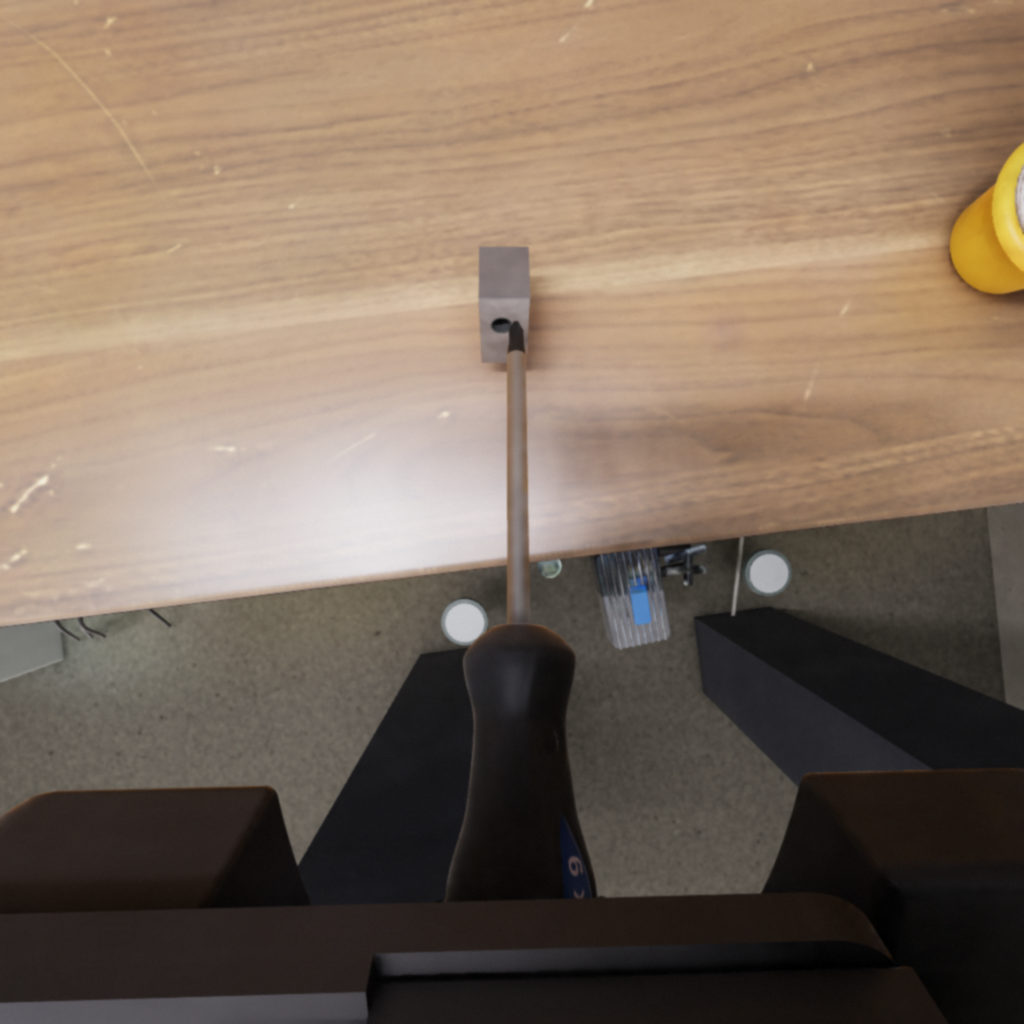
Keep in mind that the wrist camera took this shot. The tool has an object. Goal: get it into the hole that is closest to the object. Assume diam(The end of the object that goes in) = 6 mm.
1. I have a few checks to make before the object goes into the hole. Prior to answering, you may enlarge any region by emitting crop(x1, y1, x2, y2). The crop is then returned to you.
crop(450, 260, 590, 400)
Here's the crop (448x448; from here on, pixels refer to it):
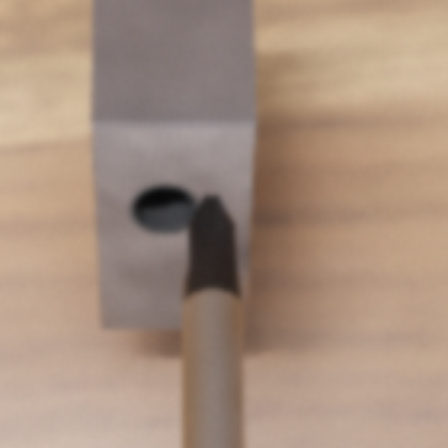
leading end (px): (211, 198)
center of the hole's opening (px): (165, 209)
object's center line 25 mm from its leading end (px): (212, 400)
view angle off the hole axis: 48 degrees
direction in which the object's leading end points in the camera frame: [0.00, -0.91, 0.41]
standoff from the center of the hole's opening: 5 mm
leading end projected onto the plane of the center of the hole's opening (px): (210, 159)
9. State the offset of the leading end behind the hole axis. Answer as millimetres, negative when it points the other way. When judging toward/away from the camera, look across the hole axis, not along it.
-7
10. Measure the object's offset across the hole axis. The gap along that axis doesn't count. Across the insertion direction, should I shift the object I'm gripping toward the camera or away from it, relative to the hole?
I should shift it away from the camera.
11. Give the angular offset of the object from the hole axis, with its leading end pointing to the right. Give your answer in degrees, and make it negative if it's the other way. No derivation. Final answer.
1
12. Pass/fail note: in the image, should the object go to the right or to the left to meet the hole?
To the left
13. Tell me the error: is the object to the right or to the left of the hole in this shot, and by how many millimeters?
To the right, 5 millimeters
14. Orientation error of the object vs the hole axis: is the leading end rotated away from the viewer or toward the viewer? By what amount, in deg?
toward, 1 degree
